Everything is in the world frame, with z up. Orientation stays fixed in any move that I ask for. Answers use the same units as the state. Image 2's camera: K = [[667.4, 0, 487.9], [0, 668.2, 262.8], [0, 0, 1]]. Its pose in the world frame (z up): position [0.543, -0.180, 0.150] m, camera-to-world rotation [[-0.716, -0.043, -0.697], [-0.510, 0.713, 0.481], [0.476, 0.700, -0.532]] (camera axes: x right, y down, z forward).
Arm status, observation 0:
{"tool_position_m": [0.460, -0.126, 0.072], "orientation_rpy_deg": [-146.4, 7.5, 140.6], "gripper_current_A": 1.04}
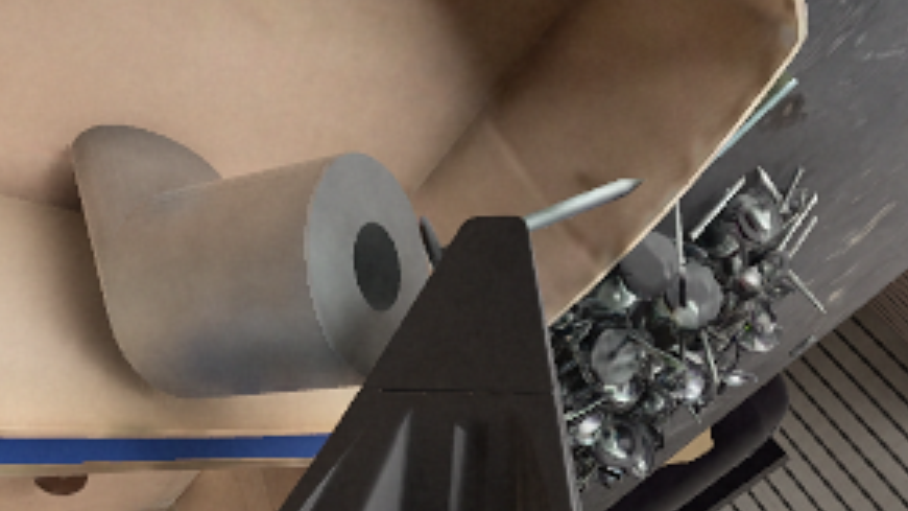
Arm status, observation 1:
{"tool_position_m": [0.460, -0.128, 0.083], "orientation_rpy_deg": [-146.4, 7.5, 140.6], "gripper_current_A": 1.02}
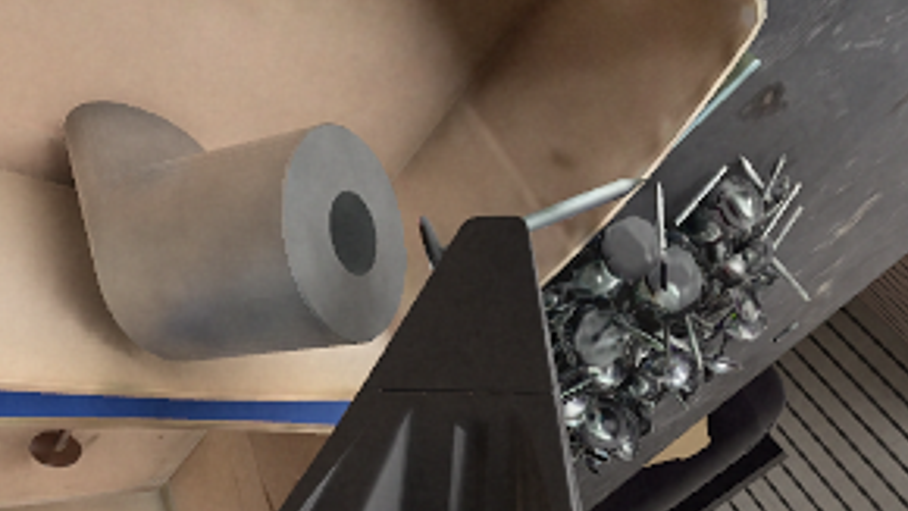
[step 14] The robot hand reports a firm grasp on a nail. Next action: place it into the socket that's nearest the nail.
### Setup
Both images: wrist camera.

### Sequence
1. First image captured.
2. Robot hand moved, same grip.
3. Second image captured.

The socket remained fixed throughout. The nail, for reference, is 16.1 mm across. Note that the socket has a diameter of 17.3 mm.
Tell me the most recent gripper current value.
1.02 A
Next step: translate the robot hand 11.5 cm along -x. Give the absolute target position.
[0.345, -0.128, 0.083]
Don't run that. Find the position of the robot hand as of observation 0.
[0.460, -0.126, 0.072]
